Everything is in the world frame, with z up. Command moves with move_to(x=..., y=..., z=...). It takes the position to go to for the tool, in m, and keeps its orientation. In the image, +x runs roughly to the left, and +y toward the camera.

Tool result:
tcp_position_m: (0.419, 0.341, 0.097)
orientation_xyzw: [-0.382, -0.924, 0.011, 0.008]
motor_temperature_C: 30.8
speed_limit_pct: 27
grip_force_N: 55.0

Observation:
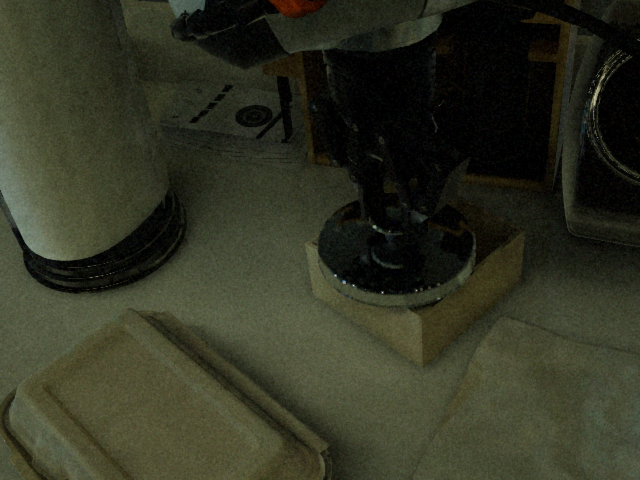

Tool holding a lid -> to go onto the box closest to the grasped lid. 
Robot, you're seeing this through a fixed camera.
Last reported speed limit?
27%
